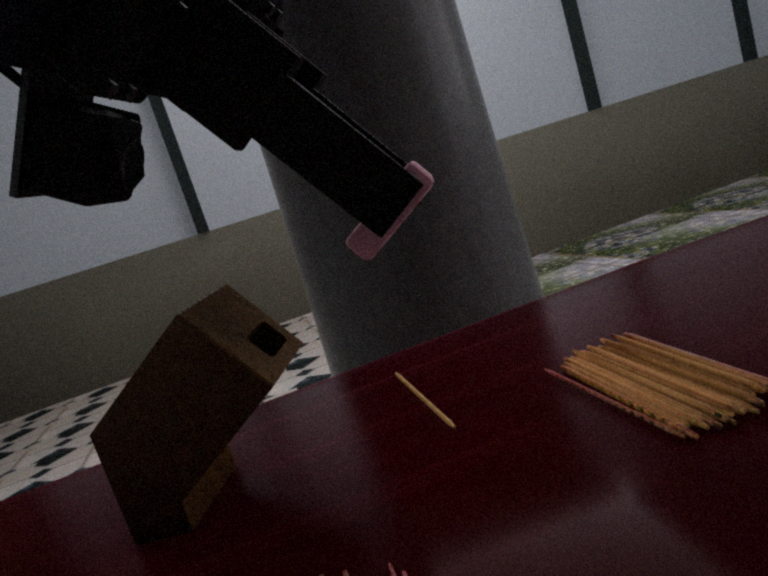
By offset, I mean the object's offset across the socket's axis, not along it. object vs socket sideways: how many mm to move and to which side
4.4 mm, left
